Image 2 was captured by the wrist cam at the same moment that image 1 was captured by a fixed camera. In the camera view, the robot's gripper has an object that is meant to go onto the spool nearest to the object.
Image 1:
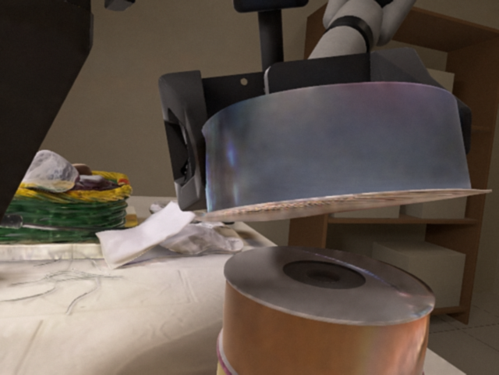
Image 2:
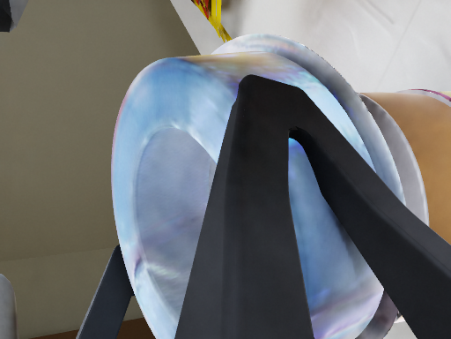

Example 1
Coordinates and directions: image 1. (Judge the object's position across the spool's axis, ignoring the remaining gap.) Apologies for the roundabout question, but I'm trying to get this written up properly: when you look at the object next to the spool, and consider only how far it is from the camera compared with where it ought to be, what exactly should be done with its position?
Move it farther from the camera
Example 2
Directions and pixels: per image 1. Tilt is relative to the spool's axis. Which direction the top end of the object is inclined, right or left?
It is inclined to the left.
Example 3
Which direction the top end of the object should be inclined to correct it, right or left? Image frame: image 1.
It should be inclined to the right.
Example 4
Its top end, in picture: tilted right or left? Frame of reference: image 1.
left
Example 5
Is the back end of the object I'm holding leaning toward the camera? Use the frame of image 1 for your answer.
No.
